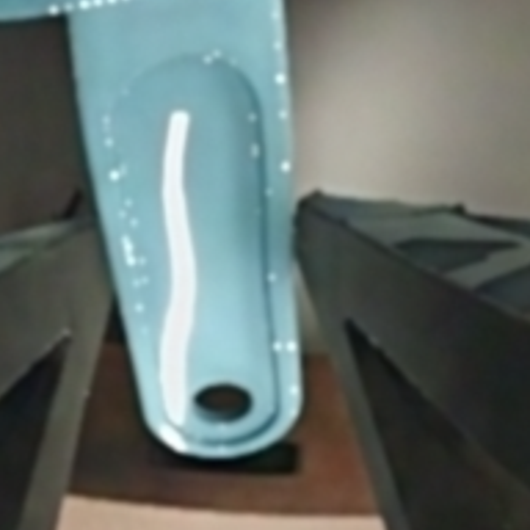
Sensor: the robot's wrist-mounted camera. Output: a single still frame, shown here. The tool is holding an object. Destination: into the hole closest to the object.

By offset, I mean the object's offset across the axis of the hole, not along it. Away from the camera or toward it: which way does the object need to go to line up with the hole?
away
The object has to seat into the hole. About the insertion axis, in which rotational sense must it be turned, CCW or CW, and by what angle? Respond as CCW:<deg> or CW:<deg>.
CW:9
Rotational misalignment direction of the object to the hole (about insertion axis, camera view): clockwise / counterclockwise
counterclockwise
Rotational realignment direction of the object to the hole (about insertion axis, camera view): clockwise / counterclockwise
clockwise
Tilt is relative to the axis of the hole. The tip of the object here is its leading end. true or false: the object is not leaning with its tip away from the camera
true
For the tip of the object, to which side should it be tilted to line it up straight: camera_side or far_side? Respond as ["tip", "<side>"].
["tip", "far_side"]
